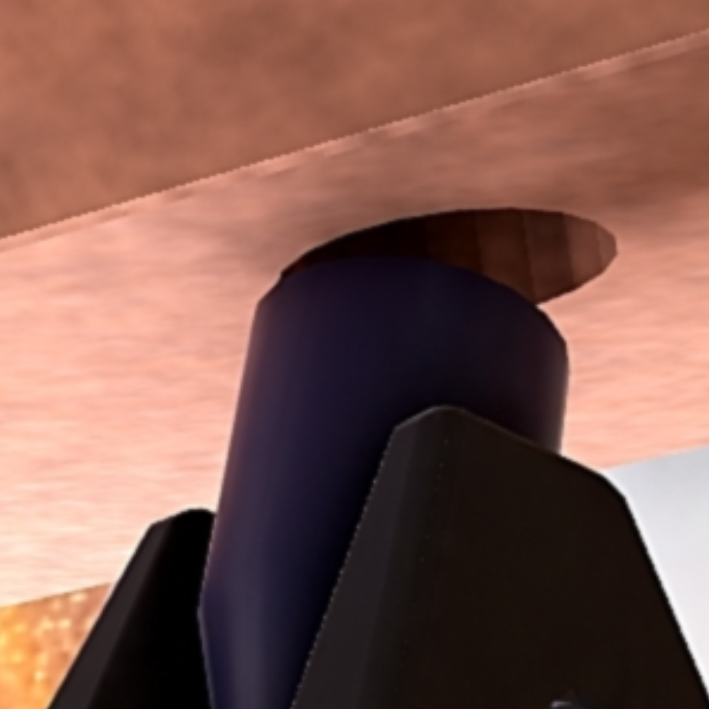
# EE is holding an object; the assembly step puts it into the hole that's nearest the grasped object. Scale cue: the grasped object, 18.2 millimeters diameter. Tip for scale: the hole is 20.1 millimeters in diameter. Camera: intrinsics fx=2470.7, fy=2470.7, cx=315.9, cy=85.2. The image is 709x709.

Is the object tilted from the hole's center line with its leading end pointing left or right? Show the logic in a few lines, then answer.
Leading end at (409, 350)
10 mm back along its center line: (386, 503)
If it were straight, that would be at (431, 522)
The difference has a component of 41.4 px left
At about 18.19 px/mm, that's 41.4 / 18.19 = 2.3 mm
Its rear end leans asin(2.3 / 10) = 13° that way, so its leading end points right
=> Right
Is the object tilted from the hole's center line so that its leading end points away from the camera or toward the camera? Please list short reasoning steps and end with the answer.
If it were straight, the object would be seen about 73° from end-on
It's seen about 57° from end-on
Its rear end leans 73 - 57 = 16° toward the camera, so its leading end points away from the camera
=> Away
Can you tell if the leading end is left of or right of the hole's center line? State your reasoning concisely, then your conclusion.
Leading end at (409, 350), hole at (446, 271)
Gap along the axis ≈ 5.2 mm
Pushed straight in, it lands at (398, 264)
Its miss has a component of 47.3 px left
Scale that way ≈ 17.16 px/mm
Offset = 47.3 / 17.16 = 2.8 mm
=> Left
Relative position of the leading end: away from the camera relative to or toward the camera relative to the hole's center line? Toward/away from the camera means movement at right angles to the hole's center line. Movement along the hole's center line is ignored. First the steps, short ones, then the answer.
Leading end at (409, 350), hole at (446, 271)
Gap along the axis ≈ 5.2 mm
Pushed straight in, it lands at (398, 264)
Its miss has a component of 13.5 px toward the camera
Scale that way ≈ 5.61 px/mm
Offset = 13.5 / 5.61 = 2.4 mm
=> Toward
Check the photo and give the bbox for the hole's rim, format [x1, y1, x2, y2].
[277, 208, 616, 327]
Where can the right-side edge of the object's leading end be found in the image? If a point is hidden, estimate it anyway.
(570, 360)
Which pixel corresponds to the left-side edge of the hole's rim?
(275, 294)
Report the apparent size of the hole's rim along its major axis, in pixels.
342 px
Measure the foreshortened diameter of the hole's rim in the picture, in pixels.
111 px
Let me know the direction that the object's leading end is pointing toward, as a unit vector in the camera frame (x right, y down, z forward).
[0.15, -0.77, 0.63]
